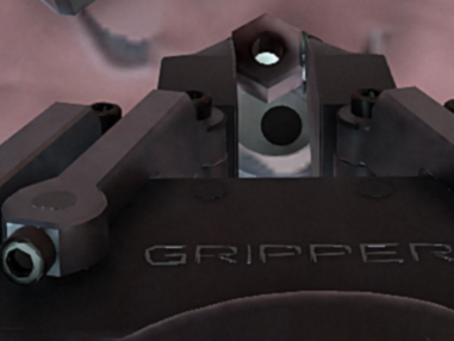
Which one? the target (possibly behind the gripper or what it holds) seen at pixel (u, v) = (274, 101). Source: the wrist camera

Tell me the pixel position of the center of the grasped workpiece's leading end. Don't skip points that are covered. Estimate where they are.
(266, 67)
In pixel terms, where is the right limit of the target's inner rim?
(331, 104)
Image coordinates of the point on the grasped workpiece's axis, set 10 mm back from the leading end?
(267, 48)
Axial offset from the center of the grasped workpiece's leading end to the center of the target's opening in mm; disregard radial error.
27.3 mm
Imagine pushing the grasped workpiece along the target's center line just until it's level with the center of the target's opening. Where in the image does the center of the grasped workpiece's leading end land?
(264, 113)
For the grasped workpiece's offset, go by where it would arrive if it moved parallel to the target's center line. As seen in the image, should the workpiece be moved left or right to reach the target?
Right
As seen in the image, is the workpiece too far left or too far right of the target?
Too far left
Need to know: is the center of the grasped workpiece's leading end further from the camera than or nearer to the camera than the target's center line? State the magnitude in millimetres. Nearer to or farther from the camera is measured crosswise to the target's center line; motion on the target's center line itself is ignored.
Nearer, 3.1 mm
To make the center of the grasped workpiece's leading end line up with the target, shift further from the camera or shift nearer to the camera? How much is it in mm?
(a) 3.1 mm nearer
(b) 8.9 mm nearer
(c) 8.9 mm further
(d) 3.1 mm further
d
